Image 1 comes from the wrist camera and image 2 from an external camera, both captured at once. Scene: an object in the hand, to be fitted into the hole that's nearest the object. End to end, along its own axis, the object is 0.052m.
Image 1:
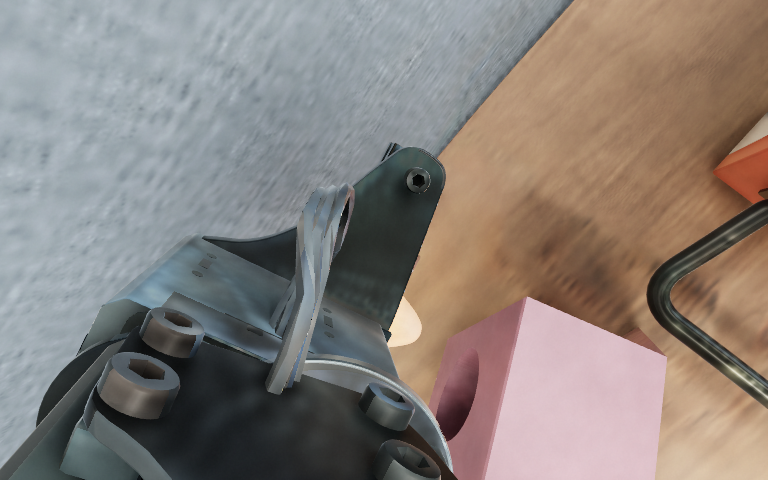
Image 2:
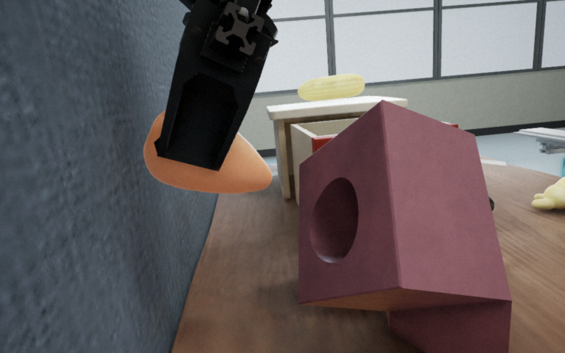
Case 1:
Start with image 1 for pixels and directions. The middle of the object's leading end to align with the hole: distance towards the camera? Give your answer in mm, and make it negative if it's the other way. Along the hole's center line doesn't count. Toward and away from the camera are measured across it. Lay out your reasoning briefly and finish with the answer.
Image 1: leading end at (419, 333), hole at (456, 394)
Image 2: leading end at (270, 181), hole at (332, 220)
Let g be the gap along the axis, d the offset away from image 1's camera, and s the offset downward in image 1
s ≈ -14.5 mm
In image 1 it looks 18.4 mm out along the axis: 0.95 g + 0.32 d + 0.01 s = 18.4
In image 2 it looks -11.3 mm across the axis (down is positive): 0.99 d - 0.11 s = -11.3
Solving: g = 23.9 mm, d = -13.0 mm
=> -13.0
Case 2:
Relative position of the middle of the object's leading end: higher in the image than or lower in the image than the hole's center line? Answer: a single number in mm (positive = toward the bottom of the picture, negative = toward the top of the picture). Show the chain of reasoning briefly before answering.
Leading end at (419, 333), hole at (456, 394)
Gap along the axis ≈ 24.0 mm
Pushed straight in, it lands at (482, 360)
Its miss has a component of 41.8 px toward the top of the picture
Scale that way ≈ 2.88 px/mm
Offset = 41.8 / 2.88 = 14.5 mm
=> -14.5
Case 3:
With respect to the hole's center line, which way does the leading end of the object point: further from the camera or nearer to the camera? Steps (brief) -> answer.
Leading end at (419, 333)
10 mm back along its center line: (393, 322)
If it were straight, that would be at (392, 322)
The difference has a component of 0.8 px nearer to the camera
At about 0.53 px/mm, that's 0.8 / 0.53 = 1.5 mm
Its back end leans asin(1.5 / 10) = 9° that way, so its leading end points further from the camera
=> Further
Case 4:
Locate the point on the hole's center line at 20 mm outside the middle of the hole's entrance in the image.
(406, 374)
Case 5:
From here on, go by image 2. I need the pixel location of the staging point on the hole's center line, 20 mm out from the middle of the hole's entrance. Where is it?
(289, 211)
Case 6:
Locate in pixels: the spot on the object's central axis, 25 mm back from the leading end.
(216, 159)
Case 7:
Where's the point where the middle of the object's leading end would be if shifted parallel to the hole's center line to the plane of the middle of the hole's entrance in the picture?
(318, 192)
